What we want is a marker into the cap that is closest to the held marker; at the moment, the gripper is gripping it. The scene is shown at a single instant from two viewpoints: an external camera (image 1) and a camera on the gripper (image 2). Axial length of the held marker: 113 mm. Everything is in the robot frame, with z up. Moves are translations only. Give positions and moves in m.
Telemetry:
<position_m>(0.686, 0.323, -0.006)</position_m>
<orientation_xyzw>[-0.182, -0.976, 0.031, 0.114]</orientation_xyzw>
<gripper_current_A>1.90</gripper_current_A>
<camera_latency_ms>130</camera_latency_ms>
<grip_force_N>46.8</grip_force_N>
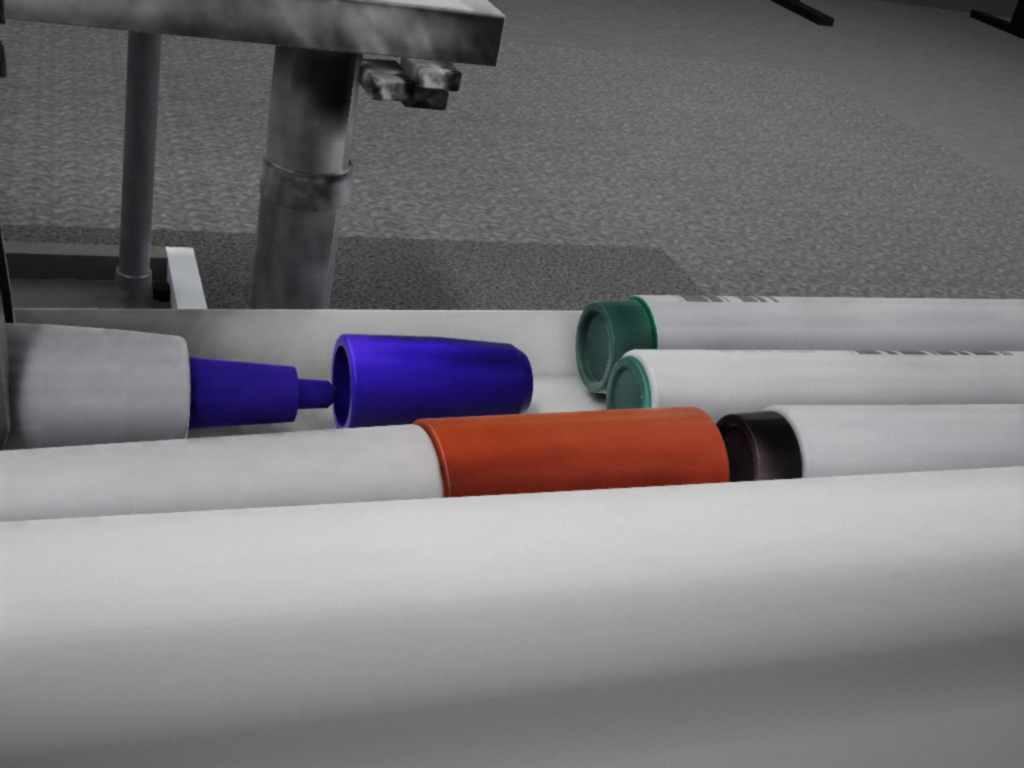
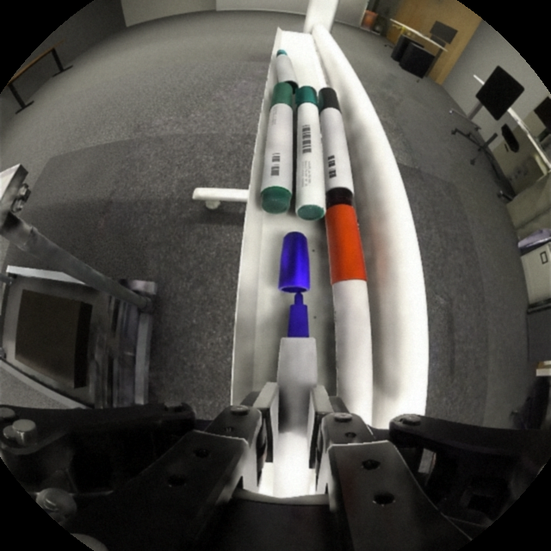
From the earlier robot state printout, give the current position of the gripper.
(0.686, 0.323, -0.006)
